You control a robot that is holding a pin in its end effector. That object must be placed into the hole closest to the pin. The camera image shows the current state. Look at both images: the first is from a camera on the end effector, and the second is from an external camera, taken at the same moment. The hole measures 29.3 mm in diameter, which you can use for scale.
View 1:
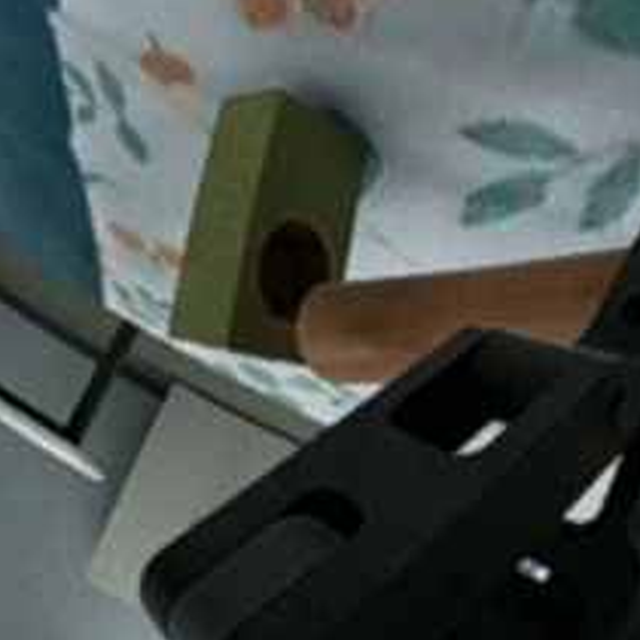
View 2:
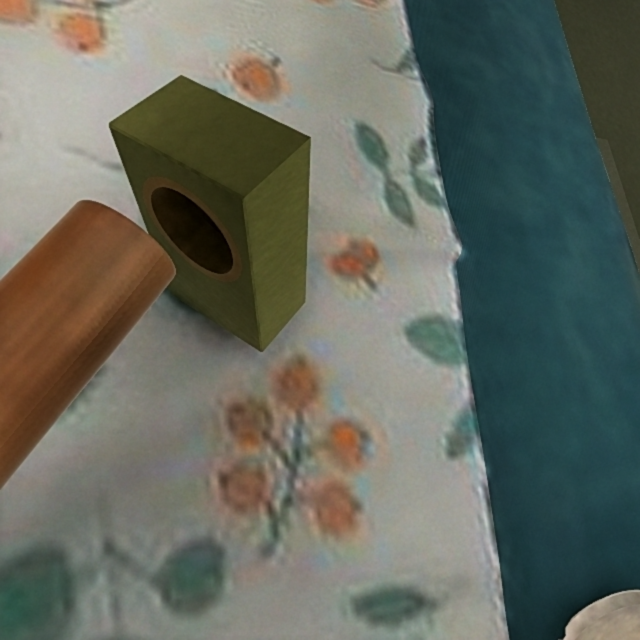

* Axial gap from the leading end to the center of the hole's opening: 18.5 mm

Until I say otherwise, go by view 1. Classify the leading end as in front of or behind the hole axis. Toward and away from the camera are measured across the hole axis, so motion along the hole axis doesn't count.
In front

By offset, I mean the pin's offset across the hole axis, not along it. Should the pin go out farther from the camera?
Yes
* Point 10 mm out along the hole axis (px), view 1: (321, 273)

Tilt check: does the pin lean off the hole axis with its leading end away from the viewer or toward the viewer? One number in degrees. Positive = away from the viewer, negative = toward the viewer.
4.6
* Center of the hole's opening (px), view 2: (191, 233)
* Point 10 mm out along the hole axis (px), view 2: (166, 255)
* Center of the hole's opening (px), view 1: (295, 272)
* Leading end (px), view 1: (329, 332)
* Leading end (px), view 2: (132, 237)
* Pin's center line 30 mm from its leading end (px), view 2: (41, 341)
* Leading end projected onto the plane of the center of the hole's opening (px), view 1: (280, 327)
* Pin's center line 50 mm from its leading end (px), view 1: (485, 322)
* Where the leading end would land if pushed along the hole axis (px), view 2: (186, 192)

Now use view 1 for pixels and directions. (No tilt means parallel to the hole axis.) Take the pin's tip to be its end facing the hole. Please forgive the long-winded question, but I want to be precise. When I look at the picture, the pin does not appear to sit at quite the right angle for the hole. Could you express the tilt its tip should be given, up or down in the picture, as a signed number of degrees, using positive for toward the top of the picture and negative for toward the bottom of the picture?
+6.5°

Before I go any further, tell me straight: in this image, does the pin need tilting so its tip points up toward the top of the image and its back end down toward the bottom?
Yes
